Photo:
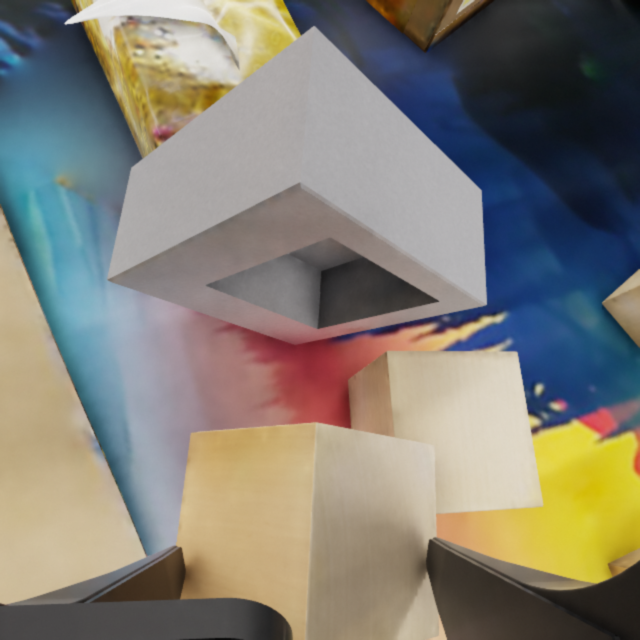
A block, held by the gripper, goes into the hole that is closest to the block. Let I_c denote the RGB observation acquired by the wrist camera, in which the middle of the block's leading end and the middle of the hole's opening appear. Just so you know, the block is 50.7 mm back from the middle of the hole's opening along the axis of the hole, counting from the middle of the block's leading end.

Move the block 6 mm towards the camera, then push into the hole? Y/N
Yes. It's already straight, so go ahead.

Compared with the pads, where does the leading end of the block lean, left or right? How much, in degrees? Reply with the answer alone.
4° right

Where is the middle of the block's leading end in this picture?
(312, 438)

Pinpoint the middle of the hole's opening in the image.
(322, 293)

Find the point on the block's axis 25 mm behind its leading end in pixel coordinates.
(308, 517)

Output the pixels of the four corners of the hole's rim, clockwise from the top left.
(204, 285), (330, 237), (440, 301), (317, 329)

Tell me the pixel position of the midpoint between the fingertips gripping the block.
(306, 553)

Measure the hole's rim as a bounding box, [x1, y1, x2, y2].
[204, 237, 440, 329]

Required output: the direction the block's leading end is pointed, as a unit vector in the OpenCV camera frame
[0.05, -0.94, 0.33]

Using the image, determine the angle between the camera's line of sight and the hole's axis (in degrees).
68

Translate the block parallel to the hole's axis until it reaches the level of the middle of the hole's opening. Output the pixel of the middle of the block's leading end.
(321, 299)

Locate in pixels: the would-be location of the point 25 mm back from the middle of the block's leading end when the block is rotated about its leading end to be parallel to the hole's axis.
(307, 517)
